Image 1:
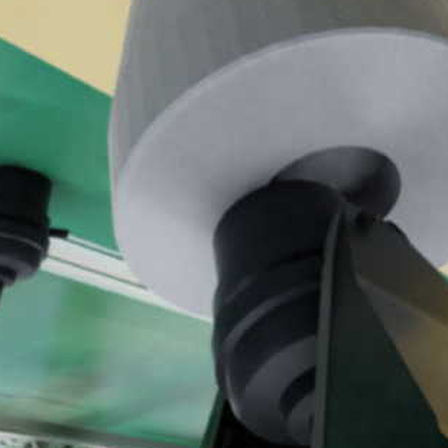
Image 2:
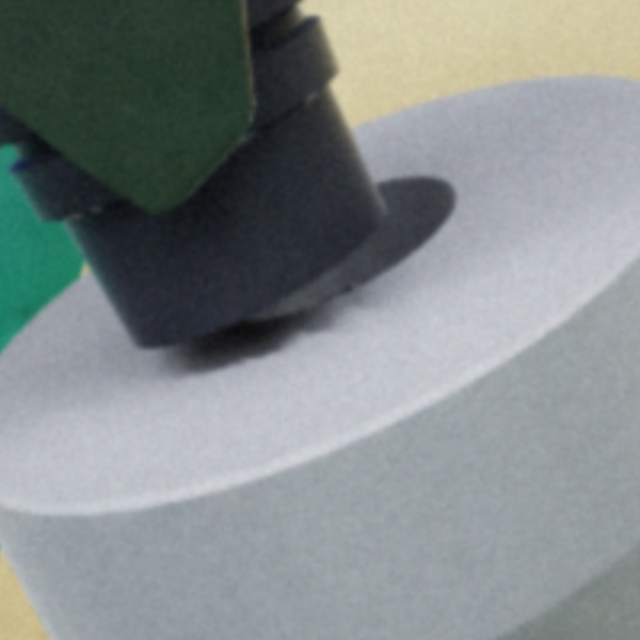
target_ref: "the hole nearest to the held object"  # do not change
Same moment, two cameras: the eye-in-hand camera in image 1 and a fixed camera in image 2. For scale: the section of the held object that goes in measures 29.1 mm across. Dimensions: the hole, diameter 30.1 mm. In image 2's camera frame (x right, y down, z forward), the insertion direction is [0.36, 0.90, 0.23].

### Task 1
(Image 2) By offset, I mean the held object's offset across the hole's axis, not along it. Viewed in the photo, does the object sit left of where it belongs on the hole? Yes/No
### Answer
Yes

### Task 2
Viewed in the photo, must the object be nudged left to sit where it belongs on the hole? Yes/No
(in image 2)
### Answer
No

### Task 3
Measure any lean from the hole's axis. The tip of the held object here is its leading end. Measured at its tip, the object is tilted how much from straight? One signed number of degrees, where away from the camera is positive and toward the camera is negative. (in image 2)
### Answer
-6°

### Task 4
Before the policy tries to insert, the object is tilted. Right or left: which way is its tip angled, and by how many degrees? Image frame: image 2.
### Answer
Right, 2 degrees

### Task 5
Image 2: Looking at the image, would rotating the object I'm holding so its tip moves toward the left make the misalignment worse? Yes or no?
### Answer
No

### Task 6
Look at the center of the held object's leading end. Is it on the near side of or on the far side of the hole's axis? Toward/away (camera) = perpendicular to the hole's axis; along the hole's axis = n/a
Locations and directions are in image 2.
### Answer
Near side

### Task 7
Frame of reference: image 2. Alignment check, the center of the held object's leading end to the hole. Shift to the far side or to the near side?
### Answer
Far side
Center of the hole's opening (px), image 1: (330, 200)
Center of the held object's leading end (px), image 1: (283, 235)
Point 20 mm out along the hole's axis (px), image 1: (357, 280)
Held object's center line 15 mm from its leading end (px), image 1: (301, 292)
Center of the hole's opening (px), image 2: (328, 244)
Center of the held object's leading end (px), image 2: (260, 270)
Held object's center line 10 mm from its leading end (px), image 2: (216, 184)
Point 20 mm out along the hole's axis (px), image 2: (255, 81)
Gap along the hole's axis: 3.5 mm
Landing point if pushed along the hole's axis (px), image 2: (274, 299)
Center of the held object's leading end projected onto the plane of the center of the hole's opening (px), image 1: (280, 221)
